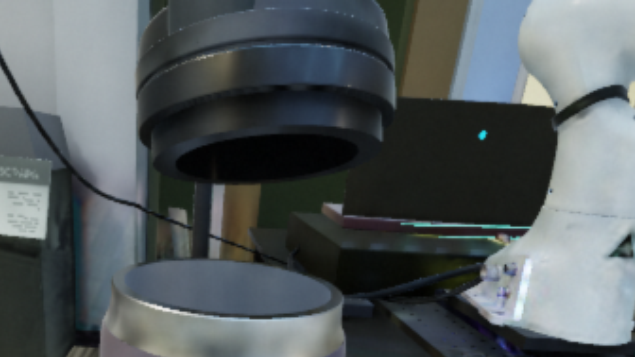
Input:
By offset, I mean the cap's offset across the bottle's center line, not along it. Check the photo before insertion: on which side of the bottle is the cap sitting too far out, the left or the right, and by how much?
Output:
The right, 9 mm

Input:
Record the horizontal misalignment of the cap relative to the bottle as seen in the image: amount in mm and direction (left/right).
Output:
9 mm right

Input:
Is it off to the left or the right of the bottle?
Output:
right

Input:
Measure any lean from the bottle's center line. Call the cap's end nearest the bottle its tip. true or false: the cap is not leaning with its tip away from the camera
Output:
true

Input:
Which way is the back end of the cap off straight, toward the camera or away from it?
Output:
Away from the camera, by 15°.

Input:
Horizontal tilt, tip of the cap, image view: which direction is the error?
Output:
Right
